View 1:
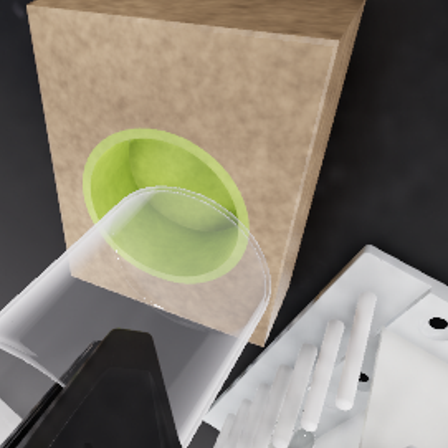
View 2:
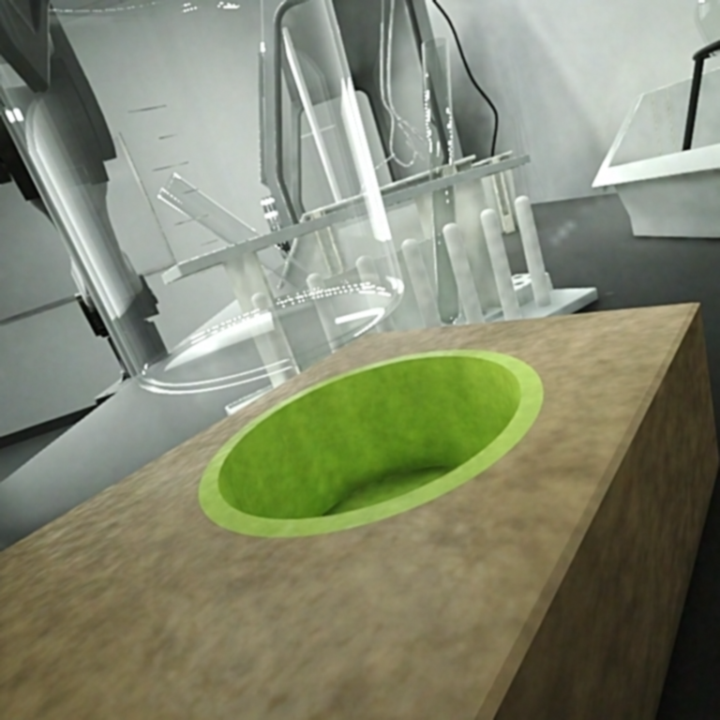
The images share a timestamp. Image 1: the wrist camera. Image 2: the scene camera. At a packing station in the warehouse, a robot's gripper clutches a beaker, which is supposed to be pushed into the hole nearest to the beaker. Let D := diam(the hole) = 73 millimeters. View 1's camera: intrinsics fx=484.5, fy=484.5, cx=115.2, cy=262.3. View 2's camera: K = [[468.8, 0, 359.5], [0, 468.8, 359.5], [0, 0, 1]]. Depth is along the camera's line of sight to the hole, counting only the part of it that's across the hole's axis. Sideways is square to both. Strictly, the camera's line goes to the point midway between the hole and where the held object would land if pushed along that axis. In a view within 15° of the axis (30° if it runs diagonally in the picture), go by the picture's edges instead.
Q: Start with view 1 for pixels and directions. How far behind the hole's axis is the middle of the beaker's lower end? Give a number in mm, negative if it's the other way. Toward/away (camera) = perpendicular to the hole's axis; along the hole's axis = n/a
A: -9.5
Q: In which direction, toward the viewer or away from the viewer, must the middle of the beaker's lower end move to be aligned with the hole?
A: Away
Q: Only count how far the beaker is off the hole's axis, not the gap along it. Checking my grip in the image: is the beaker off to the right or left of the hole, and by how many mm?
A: Right, 21.0 mm
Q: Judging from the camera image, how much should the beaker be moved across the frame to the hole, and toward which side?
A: 21.0 mm toward the left
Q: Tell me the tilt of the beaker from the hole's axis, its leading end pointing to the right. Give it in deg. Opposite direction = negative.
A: +4
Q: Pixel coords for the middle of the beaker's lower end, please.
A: (186, 261)
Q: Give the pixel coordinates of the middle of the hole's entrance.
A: (159, 213)
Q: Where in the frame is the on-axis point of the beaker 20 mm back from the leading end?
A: (161, 292)
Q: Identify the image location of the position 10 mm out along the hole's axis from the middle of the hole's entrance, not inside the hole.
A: (149, 226)
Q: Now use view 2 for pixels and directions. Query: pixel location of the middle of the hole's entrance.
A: (364, 417)
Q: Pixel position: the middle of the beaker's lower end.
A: (275, 333)
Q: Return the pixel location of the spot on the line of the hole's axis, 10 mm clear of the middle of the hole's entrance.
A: (351, 380)
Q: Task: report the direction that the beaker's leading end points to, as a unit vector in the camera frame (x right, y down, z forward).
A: [0.28, 0.90, 0.34]
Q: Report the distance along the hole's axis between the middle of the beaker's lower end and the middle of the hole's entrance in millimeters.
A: 23.5 mm
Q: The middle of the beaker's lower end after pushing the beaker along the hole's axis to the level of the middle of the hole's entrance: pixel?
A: (306, 412)
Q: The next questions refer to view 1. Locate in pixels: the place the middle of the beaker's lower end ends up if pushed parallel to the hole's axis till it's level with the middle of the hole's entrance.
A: (208, 228)
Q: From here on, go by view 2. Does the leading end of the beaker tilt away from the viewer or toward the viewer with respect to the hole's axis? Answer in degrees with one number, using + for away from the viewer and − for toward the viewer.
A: +4
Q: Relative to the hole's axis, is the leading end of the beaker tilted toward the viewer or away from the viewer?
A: Away
